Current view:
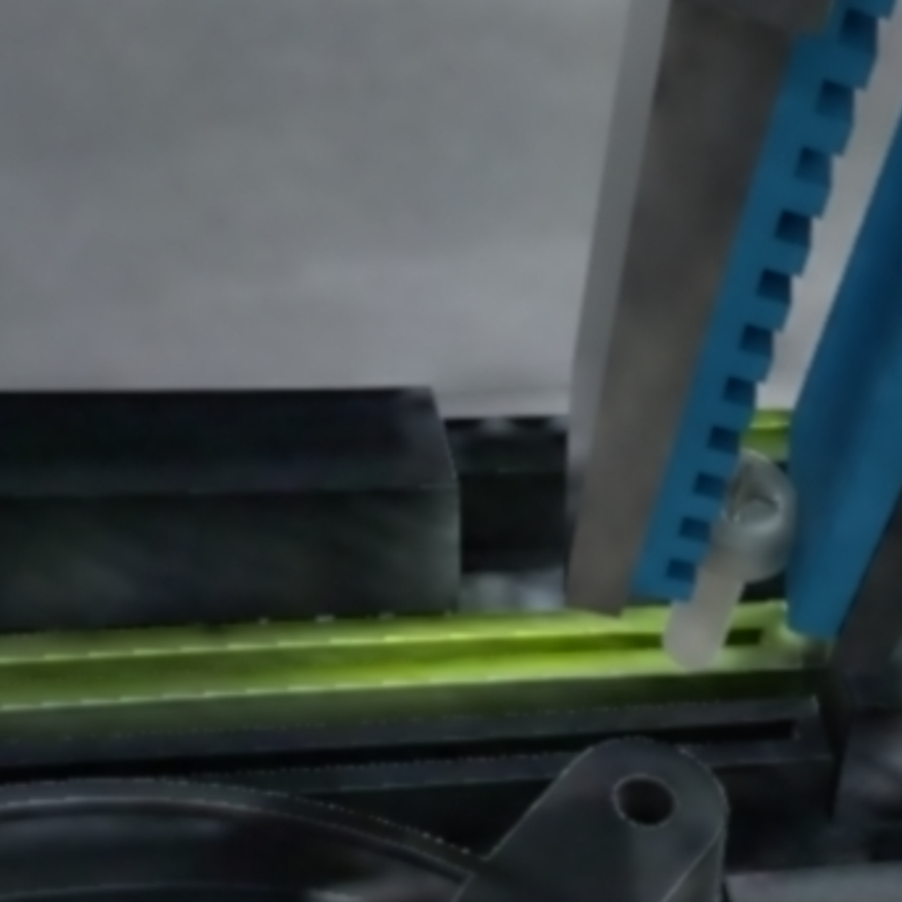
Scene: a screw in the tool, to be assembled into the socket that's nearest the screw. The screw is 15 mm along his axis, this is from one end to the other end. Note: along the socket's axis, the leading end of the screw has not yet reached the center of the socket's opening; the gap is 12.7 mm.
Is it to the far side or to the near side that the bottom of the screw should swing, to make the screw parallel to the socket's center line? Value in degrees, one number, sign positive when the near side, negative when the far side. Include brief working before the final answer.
Bottom at (689,648)
10 mm back along its center line: (722,548)
If it were straight, that would be at (701,532)
The difference has a component of 10.4 px to the near side
At about 11.7 px/mm, that's 10.4 / 11.7 = 0.9 mm
Its top leans asin(0.9 / 10) = 5° that way, so its bottom points to the far side
Final answer: +5

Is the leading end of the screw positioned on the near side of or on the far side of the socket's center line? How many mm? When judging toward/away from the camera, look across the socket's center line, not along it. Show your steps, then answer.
Bottom at (689,648), socket at (645,800)
Gap along the axis ≈ 12.7 mm
Pushed straight in, it lands at (675,778)
Its miss has a component of 26.8 px to the far side
Scale that way ≈ 10.9 px/mm
Offset = 26.8 / 10.9 = 2.5 mm
Final answer: far side, 2.5 mm

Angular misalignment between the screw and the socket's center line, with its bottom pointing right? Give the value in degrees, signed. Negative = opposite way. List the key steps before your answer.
Bottom at (689,648)
10 mm back along its center line: (722,548)
If it were straight, that would be at (701,532)
The difference has a component of 21.6 px right
At about 15.95 px/mm, that's 21.6 / 15.95 = 1.4 mm
Its top leans asin(1.4 / 10) = 8° that way, so its bottom points left
Final answer: -8

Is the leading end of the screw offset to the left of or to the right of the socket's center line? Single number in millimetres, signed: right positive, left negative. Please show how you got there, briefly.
Bottom at (689,648), socket at (645,800)
Gap along the axis ≈ 12.7 mm
Pushed straight in, it lands at (675,778)
Its miss has a component of 28.3 px right
Scale that way ≈ 14.11 px/mm
Offset = 28.3 / 14.11 = 2.0 mm
Final answer: +2.0
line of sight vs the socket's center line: 41°
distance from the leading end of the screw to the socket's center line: 3.2 mm
